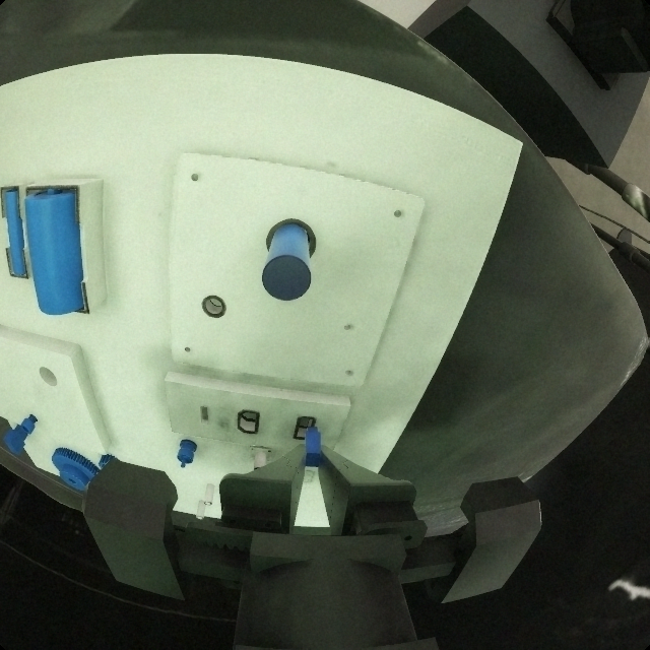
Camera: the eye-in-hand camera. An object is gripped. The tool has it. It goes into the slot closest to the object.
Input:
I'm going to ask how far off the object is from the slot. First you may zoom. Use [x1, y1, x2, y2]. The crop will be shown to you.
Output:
[240, 400, 350, 510]
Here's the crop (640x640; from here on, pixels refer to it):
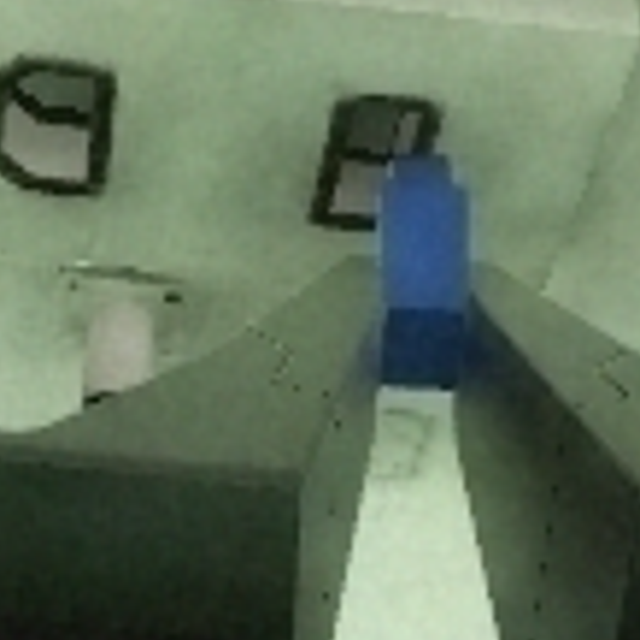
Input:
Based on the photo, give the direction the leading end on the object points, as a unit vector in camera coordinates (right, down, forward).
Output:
[-0.07, -0.13, 0.99]
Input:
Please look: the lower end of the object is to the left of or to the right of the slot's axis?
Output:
right
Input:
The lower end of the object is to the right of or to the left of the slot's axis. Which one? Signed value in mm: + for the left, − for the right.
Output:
-4.2
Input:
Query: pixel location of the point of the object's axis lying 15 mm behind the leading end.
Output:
(418, 292)
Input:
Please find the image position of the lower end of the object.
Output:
(414, 226)
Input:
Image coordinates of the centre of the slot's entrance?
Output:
(374, 166)
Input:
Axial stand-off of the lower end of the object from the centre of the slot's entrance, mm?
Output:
4.5 mm
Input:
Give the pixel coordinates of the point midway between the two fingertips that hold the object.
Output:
(427, 287)
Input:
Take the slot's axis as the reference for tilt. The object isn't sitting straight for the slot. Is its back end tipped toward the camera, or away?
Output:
Toward
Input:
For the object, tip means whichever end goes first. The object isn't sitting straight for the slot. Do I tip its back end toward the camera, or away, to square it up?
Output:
Away
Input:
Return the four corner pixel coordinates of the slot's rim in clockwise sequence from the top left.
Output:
(356, 106), (423, 113), (391, 222), (328, 216)
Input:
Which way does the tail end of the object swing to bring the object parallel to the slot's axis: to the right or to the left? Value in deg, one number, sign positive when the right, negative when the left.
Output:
0.3
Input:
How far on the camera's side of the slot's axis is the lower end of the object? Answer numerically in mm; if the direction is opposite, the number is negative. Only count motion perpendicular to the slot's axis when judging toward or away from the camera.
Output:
-5.5
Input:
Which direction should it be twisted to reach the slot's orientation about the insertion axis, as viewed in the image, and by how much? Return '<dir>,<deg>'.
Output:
clockwise,5.4
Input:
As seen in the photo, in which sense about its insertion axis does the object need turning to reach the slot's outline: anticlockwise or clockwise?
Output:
clockwise
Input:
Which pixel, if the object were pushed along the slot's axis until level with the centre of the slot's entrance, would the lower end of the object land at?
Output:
(412, 195)
